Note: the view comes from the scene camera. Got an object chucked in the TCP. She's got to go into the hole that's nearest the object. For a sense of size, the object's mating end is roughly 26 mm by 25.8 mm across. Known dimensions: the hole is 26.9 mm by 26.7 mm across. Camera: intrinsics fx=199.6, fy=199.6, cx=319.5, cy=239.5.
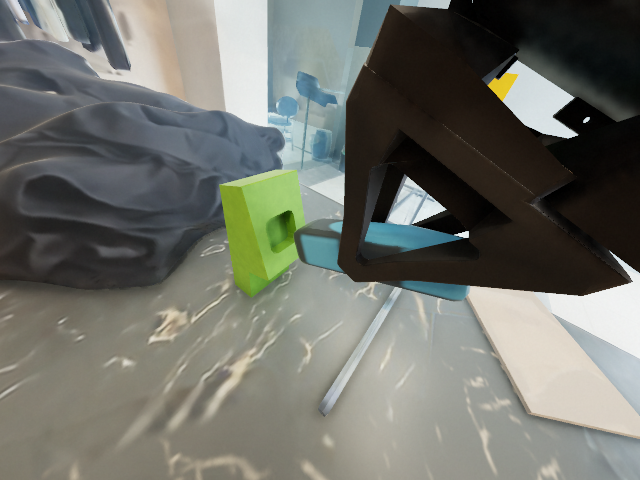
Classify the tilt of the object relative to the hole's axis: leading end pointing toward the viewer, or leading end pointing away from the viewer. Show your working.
Leading end at x=305, y=239
50 mm back along its center line: x=375, y=251
If it were straight, that would be at x=375, y=257
The difference has a component of 1.9 px toward the viewer
At about 0.59 px/mm, that's 1.9 / 0.59 = 3.2 mm
Its rear end leans asin(3.2 / 50) = 4° that way, so its leading end points away from the viewer
Final answer: away
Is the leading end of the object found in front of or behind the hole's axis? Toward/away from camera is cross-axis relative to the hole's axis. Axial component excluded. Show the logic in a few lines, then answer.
Leading end at x=305, y=239, hole at x=282, y=231
Gap along the axis ≈ 17.7 mm
Pushed straight in, it lands at x=287, y=235
Its miss has a component of 5.0 px away from the viewer
Scale that way ≈ 0.97 px/mm
Offset = 5.0 / 0.97 = 5.2 mm
Final answer: behind
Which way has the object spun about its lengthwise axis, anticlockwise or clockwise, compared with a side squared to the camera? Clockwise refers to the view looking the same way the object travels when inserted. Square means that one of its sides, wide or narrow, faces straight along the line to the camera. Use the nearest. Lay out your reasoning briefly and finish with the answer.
Across its leading end, its midline runs from x=302, y=225 to x=308, y=253
Square to the camera, that would run from x=308, y=224 to x=303, y=255
So it's rolled about 32° anticlockwise
Final answer: anticlockwise
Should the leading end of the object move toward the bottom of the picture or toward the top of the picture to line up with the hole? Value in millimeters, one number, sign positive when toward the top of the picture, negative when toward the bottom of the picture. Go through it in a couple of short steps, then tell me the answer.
Leading end at x=305, y=239, hole at x=282, y=231
Gap along the axis ≈ 17.7 mm
Pushed straight in, it lands at x=287, y=235
Its miss has a component of 2.0 px toward the bottom of the picture
Scale that way ≈ 1.38 px/mm
Offset = 2.0 / 1.38 = 1.4 mm
Final answer: 1.4
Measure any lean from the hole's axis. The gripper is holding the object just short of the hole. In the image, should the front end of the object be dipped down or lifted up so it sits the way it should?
up
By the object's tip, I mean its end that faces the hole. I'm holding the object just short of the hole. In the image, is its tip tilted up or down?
Down
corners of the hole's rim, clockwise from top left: x=263, y=221, x=292, y=207, x=298, y=240, x=273, y=256
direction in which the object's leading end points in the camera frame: [-0.78, -0.12, 0.61]
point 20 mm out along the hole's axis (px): x=304, y=237
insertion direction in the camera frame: [-0.81, -0.20, 0.56]
